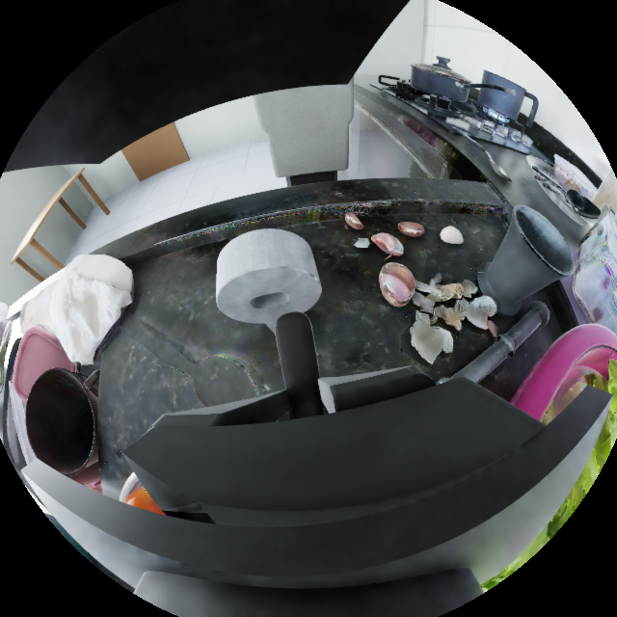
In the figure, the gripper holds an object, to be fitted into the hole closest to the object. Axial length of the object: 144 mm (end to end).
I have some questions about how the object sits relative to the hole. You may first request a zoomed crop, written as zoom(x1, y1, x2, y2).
zoom(180, 230, 410, 460)
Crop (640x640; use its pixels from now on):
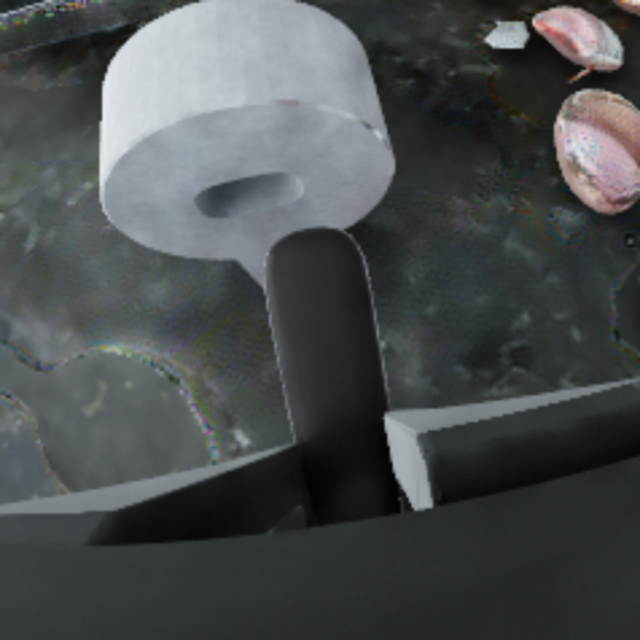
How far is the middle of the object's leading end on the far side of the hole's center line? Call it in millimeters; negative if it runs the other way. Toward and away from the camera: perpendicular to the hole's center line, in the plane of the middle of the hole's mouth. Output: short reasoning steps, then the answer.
Leading end at (307, 230), hole at (249, 196)
Gap along the axis ≈ 10.7 mm
Pushed straight in, it lands at (299, 181)
Its miss has a component of 7.4 px closer to the camera
Scale that way ≈ 2.61 px/mm
Offset = 7.4 / 2.61 = 2.8 mm
Answer: -2.8
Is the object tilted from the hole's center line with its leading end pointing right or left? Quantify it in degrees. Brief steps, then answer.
Leading end at (307, 230)
30 mm back along its center line: (336, 391)
If it were straight, that would be at (336, 387)
The difference has a component of 0.9 px right
At about 5.77 px/mm, that's 0.9 / 5.77 = 0.2 mm
Its tail end leans asin(0.2 / 30) = 0° that way
Answer: 0°
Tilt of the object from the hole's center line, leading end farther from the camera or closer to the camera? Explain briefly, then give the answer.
If it were straight, the object would be seen about 64° from end-on
It's seen about 76° from end-on
Its tail end leans 76 - 64 = 12° farther from the camera, so its leading end points closer to the camera
Answer: Closer
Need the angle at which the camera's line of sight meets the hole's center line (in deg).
60°
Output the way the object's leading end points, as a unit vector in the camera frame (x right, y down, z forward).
[-0.18, -0.95, 0.24]
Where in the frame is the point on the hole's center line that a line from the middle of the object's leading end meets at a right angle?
(255, 245)
